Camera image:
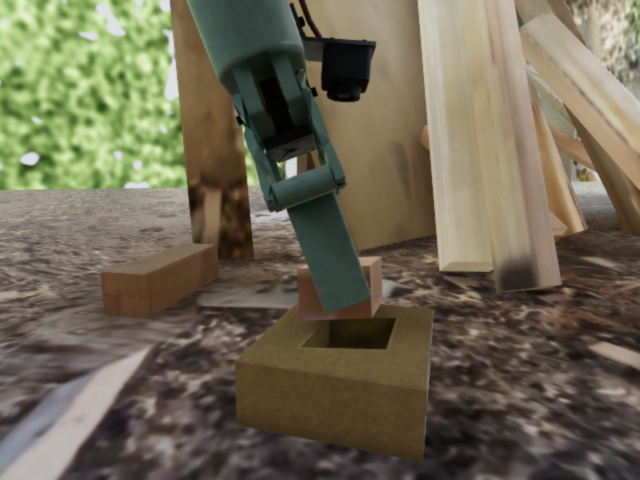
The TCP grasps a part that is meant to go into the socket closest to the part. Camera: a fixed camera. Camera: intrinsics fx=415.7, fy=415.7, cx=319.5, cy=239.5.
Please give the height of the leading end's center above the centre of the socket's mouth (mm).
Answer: 4.6 mm

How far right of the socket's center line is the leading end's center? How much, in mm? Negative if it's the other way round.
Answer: -4.5

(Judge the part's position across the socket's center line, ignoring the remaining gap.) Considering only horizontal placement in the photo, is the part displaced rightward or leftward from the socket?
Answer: It's displaced leftward.

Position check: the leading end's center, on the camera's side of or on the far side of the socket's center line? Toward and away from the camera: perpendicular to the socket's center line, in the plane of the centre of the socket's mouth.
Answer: far side

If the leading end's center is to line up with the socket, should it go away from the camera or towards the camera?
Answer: towards

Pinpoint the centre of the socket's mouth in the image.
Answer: (352, 331)

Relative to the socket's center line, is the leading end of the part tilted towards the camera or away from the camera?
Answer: towards

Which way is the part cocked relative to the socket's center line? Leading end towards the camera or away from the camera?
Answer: towards

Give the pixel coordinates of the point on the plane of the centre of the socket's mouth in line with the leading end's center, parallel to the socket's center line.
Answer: (344, 318)

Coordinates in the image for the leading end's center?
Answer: (344, 309)

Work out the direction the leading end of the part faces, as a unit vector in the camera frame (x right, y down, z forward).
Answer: [0.04, 1.00, 0.08]

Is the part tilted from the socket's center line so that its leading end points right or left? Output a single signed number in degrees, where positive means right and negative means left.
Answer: 3

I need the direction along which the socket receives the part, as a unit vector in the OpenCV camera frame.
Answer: [-0.01, 0.98, 0.18]

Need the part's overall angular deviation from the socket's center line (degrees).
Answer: 7 degrees
